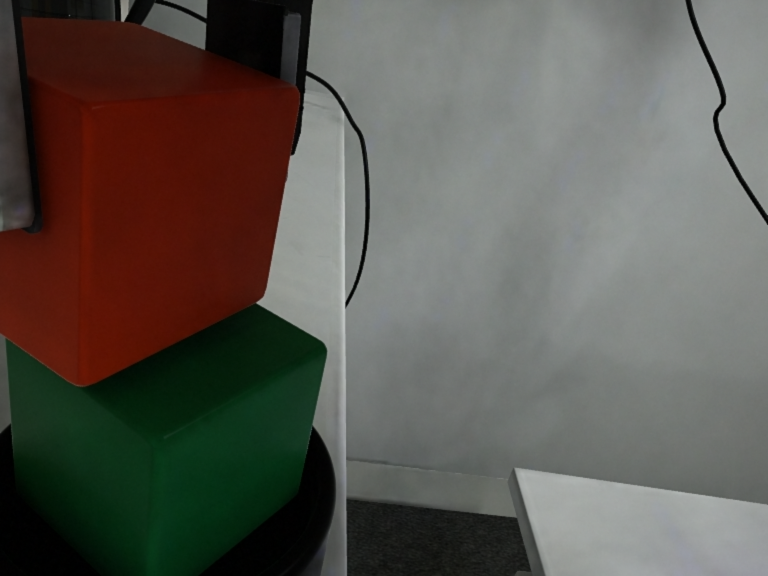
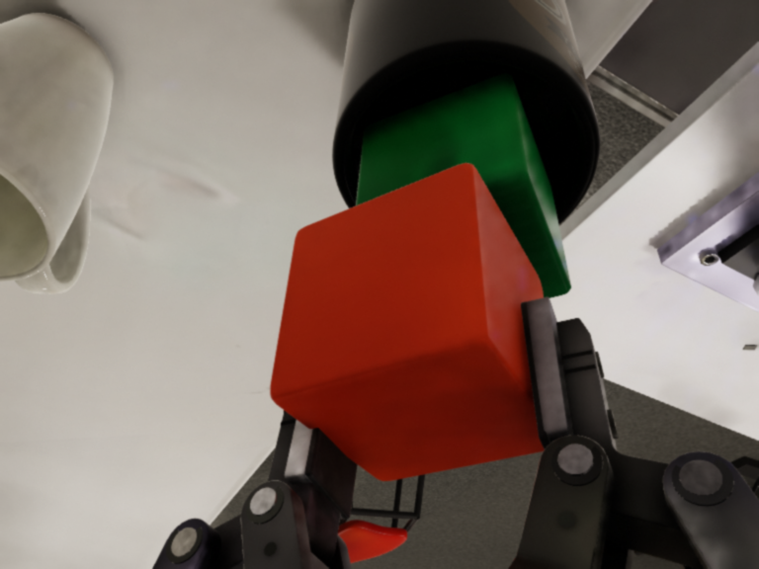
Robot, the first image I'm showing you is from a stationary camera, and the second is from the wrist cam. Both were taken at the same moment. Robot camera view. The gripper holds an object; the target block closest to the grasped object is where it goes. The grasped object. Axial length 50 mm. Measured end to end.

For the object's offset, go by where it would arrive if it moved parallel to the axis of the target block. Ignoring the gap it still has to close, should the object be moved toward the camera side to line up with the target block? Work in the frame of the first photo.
Yes
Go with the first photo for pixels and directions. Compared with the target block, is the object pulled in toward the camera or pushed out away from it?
Pushed out
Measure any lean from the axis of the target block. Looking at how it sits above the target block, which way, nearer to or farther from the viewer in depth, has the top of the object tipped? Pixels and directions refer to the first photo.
Toward the viewer
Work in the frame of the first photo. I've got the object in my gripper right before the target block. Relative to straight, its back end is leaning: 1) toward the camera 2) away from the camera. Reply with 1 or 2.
1
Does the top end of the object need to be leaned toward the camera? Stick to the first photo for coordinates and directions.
No
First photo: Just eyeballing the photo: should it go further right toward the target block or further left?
It should go further right.
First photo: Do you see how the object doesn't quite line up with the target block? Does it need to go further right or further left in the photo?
It needs to go further right.
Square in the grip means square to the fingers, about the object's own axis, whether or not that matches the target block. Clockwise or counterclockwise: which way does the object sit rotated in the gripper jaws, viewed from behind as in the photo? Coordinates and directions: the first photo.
Counterclockwise
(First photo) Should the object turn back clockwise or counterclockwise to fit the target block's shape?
clockwise
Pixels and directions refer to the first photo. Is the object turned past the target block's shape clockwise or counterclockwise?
counterclockwise
